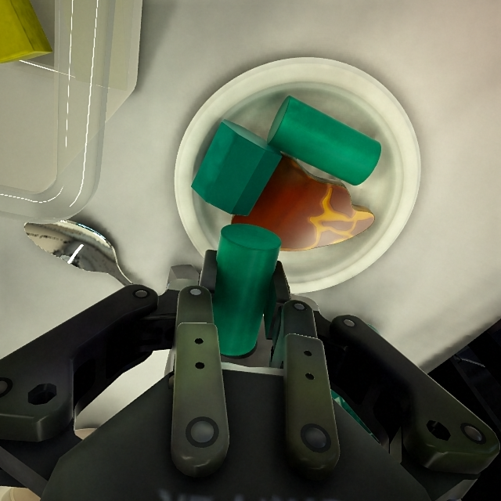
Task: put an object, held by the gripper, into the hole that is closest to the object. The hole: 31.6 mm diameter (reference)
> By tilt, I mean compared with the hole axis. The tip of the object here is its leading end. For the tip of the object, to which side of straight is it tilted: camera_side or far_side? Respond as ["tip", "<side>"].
["tip", "camera_side"]
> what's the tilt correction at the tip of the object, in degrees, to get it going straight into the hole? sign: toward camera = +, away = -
-3°
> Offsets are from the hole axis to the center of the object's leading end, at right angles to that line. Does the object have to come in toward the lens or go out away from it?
out
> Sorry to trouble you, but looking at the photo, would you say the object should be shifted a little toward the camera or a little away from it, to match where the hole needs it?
away
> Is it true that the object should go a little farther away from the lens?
Yes
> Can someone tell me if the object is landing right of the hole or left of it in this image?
It's landing left of it.
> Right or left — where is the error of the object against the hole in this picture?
Left
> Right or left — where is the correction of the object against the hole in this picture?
Right
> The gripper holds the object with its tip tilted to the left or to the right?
The tip is tilted to the right.
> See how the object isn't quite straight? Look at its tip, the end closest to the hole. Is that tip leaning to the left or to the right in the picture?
Right
